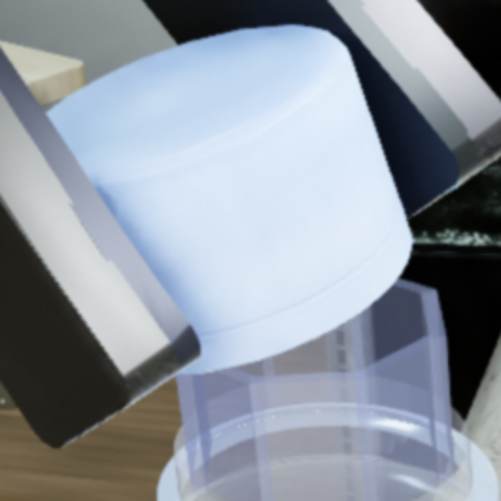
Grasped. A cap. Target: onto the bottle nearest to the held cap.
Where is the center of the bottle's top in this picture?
(305, 321)
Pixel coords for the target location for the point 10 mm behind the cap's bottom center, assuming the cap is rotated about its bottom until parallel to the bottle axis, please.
(225, 178)
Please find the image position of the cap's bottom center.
(238, 283)
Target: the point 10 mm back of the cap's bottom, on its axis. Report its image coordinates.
(201, 184)
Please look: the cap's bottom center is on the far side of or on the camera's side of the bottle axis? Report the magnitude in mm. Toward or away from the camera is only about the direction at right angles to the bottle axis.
3.0 mm to the camera's side
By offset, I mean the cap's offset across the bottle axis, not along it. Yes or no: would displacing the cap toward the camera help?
No
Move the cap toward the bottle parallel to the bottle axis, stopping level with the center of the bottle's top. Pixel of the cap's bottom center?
(244, 340)
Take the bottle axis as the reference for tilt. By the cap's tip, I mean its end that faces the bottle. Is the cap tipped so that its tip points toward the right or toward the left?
Its tip points toward the right.
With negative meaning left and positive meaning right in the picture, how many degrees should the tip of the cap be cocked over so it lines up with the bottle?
-11.8°
